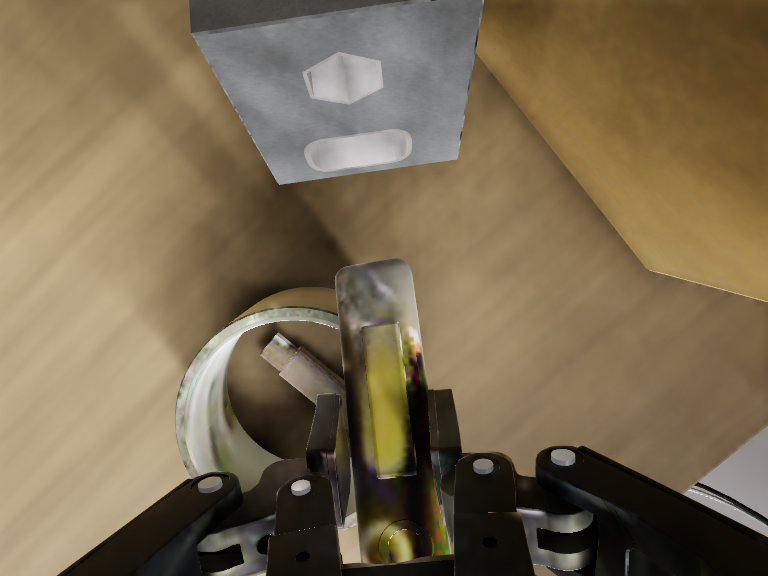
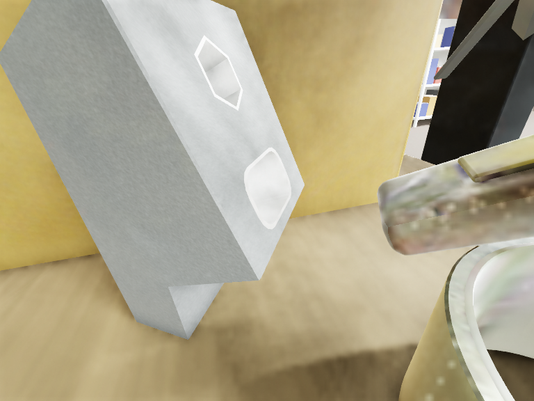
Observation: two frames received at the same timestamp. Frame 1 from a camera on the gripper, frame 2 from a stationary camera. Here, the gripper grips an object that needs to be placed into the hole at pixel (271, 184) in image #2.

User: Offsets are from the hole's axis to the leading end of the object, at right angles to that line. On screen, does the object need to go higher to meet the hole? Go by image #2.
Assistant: Yes
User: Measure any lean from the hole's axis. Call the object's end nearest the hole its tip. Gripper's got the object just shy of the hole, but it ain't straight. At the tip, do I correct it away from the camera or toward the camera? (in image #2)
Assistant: Toward
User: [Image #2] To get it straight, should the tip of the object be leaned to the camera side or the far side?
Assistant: Lean it 3° to the camera side.
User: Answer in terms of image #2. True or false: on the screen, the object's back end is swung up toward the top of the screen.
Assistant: True
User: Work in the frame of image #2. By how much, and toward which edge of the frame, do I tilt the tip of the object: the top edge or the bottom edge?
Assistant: 4° toward the top edge
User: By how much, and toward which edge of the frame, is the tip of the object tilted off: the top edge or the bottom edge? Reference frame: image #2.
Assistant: 4° toward the bottom edge
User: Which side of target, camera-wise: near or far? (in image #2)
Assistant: Far.
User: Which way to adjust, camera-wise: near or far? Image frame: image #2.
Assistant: Near.
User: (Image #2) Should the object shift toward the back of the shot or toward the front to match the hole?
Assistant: Toward the front
